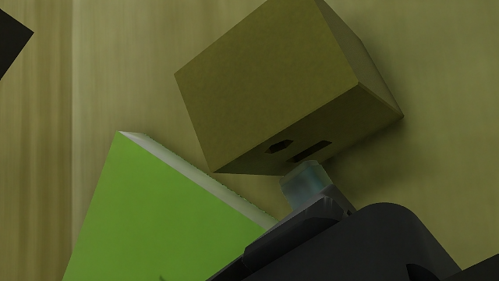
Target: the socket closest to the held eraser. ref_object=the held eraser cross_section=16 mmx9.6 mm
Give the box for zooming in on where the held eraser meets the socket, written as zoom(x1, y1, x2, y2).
zoom(230, 120, 360, 250)
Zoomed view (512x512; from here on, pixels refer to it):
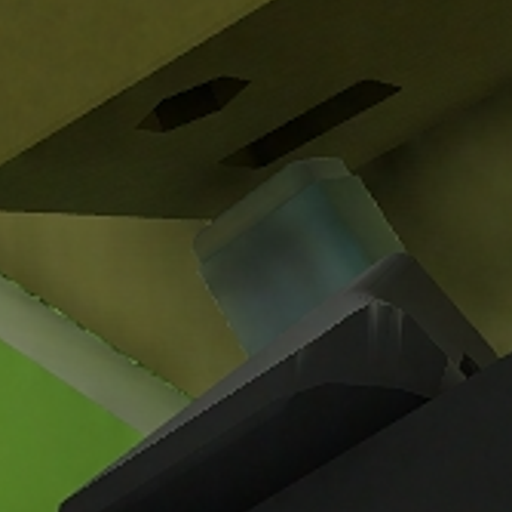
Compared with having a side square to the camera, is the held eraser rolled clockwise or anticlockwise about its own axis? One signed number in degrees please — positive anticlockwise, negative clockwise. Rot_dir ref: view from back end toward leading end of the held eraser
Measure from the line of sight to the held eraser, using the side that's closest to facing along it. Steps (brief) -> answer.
Across its leading end, its midline runs from (206, 237) to (319, 153)
Square to the camera, that would run from (195, 236) to (328, 156)
So it's rolled about 26° anticlockwise
Answer: 26
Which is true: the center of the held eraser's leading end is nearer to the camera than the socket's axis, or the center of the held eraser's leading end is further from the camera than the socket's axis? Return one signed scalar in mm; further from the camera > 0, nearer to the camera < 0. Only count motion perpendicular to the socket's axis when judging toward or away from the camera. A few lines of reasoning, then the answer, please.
Leading end at (261, 196), socket at (309, 125)
Gap along the axis ≈ 3.4 mm
Pushed straight in, it lands at (247, 165)
Its miss has a component of 10.5 px further from the camera
Scale that way ≈ 2.48 px/mm
Offset = 10.5 / 2.48 = 4.2 mm
Answer: 4.2
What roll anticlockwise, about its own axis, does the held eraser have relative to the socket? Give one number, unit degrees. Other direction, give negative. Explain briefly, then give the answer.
Across its leading end, its midline runs from (206, 237) to (319, 153)
Matched to the socket, that would run from (202, 238) to (322, 153)
So it's rolled about 6° anticlockwise
Answer: 6
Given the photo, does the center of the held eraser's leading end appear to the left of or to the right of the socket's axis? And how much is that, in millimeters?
left, 7.0 mm
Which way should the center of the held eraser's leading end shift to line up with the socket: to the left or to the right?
right
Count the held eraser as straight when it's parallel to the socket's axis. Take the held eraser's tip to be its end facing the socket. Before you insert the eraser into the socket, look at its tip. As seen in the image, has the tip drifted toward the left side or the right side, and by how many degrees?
The left side, 7 degrees
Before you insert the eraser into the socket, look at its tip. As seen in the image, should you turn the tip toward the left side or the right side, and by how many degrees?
The right side, 7 degrees
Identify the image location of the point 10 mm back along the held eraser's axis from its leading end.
(315, 285)
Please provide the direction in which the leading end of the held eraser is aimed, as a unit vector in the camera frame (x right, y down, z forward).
[-0.48, -0.82, 0.32]
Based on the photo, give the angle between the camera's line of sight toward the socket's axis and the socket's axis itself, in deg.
76°
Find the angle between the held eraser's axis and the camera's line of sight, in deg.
78°
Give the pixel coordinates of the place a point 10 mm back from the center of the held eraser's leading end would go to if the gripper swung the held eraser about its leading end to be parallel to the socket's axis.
(304, 291)
